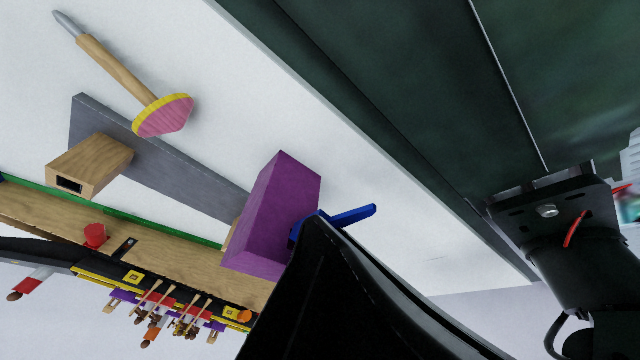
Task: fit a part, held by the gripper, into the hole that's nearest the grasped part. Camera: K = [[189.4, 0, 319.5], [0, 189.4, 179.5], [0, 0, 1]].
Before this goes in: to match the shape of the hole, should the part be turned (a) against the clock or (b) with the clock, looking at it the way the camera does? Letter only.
a

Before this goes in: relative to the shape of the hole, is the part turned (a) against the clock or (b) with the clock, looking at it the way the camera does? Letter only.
b

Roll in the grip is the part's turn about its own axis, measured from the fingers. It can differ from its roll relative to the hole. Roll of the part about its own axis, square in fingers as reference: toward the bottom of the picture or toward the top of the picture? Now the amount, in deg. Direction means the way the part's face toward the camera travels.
Up, 11 degrees
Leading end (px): (299, 235)
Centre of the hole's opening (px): (298, 242)
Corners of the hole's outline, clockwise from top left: (290, 227), (309, 236), (306, 256), (286, 248)
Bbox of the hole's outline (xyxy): [286, 227, 309, 256]
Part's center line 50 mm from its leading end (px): (357, 208)
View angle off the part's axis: 39 degrees
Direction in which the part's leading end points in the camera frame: [-0.65, 0.46, 0.61]
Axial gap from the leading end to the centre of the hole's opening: 3.9 mm
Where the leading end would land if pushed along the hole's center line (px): (296, 237)
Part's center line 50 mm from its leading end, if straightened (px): (356, 206)
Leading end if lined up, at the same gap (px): (301, 240)
